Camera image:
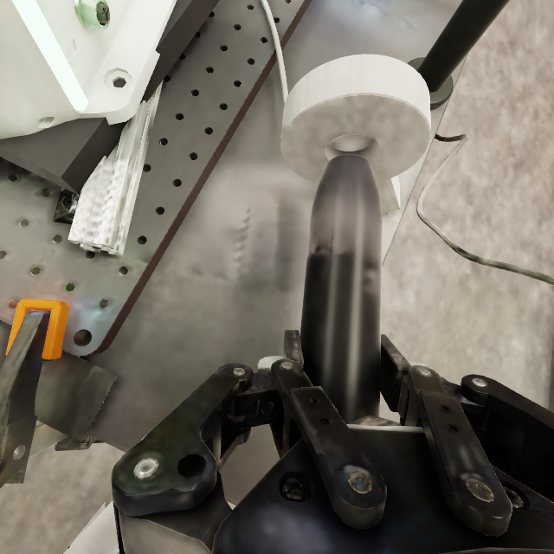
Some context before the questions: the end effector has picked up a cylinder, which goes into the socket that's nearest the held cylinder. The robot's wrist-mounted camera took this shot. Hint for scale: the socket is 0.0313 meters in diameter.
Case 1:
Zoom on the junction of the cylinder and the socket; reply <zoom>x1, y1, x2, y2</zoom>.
<zoom>230, 60, 510, 340</zoom>
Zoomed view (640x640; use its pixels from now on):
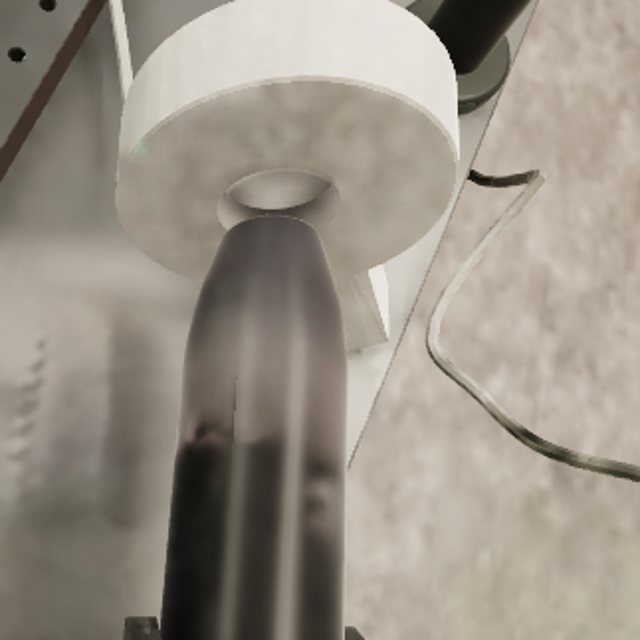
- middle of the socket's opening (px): [277, 208]
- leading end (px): [269, 241]
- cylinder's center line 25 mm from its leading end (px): [264, 330]
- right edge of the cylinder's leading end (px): [320, 240]
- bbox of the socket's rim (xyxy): [217, 168, 340, 243]
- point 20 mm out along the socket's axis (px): [276, 277]
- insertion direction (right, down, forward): [0.08, -0.97, 0.23]
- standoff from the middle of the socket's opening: 11.5 mm
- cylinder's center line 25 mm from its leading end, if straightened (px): [267, 332]
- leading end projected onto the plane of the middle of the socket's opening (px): [270, 202]

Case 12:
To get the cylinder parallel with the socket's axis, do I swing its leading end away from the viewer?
no

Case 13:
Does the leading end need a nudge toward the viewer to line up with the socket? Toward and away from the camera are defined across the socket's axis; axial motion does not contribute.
no
